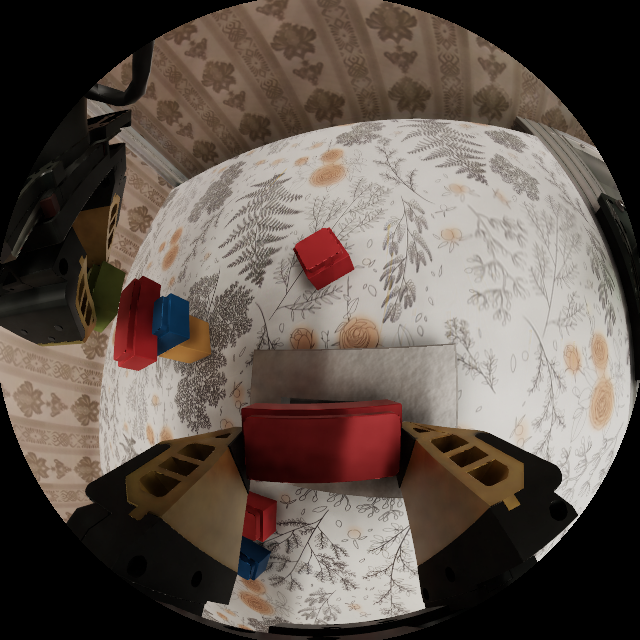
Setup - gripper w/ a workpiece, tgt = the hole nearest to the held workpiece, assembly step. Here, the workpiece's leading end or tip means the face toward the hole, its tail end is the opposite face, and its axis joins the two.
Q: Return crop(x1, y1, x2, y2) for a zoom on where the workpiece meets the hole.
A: crop(180, 300, 450, 570)
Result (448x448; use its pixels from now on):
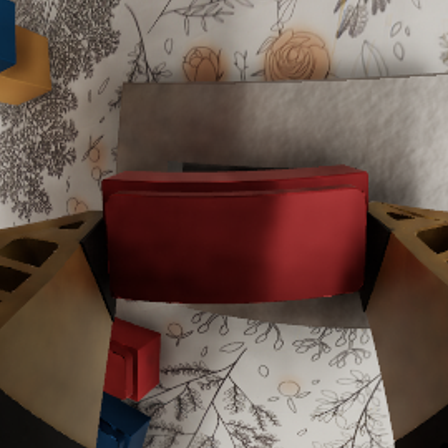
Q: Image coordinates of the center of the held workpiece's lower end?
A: (236, 225)
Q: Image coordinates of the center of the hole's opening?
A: (254, 216)
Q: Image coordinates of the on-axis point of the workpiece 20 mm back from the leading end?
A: (236, 247)
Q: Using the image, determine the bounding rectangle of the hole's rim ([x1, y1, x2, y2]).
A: [163, 160, 359, 270]
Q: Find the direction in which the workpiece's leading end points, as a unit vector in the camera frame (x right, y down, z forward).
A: [0.00, 0.25, 0.97]
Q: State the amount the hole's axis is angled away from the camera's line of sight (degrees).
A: 19°
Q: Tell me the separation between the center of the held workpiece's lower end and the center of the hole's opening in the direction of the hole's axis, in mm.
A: 16.1 mm
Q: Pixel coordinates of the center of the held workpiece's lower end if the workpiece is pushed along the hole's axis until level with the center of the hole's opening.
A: (252, 216)
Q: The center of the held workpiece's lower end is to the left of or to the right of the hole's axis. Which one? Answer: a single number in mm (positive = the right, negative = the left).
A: -0.9
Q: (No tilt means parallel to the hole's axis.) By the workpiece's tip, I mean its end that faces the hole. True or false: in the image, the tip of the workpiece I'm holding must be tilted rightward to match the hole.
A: True
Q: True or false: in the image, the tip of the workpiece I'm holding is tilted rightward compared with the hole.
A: False
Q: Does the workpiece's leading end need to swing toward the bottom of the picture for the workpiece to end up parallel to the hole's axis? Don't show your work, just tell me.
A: Yes
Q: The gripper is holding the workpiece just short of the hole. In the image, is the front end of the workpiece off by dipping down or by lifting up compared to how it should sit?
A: up
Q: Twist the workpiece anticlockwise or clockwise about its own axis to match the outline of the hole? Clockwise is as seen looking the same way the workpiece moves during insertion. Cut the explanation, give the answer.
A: Clockwise
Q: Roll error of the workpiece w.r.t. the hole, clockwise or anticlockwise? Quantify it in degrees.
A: Anticlockwise, 4°
